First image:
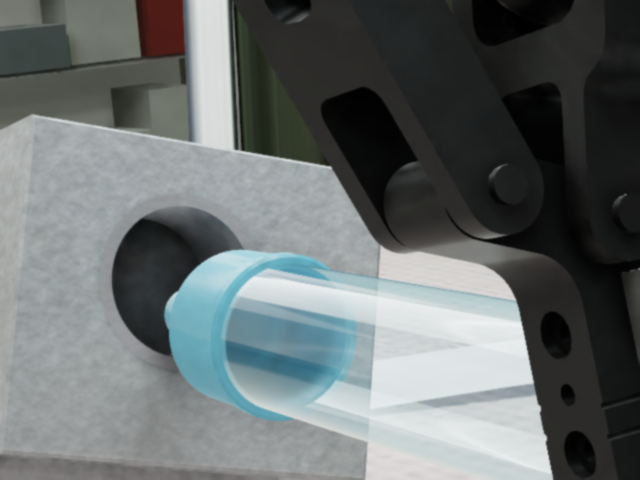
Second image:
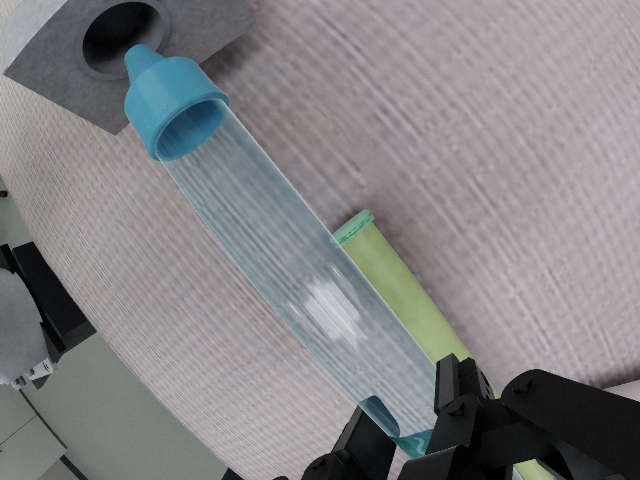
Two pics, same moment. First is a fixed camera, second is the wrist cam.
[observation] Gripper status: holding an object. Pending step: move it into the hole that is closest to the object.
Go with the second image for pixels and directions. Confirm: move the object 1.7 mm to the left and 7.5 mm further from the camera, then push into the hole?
Not yet. That move goes the wrong way. Tilt the object's back end 6° to the left and 8° nearer to the camera, pivoting on its leading end. Shift the object 1.7 mm to the left and 7.5 mm nearer to the camera. Then push it straight in.
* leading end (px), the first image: [185, 313]
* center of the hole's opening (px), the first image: [183, 281]
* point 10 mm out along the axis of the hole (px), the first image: [200, 278]
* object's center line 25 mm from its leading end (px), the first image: [235, 325]
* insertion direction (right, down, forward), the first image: [-0.47, 0.10, 0.87]
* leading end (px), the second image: [135, 53]
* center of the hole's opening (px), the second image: [123, 39]
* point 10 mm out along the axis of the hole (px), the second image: [129, 51]
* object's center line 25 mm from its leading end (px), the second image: [161, 89]
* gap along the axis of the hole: 3.5 mm
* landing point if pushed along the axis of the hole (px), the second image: [133, 49]
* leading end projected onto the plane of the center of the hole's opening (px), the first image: [179, 314]
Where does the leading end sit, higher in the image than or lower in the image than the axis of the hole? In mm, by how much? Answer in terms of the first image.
7.3 mm lower
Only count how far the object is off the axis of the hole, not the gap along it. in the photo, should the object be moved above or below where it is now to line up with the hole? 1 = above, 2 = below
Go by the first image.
1
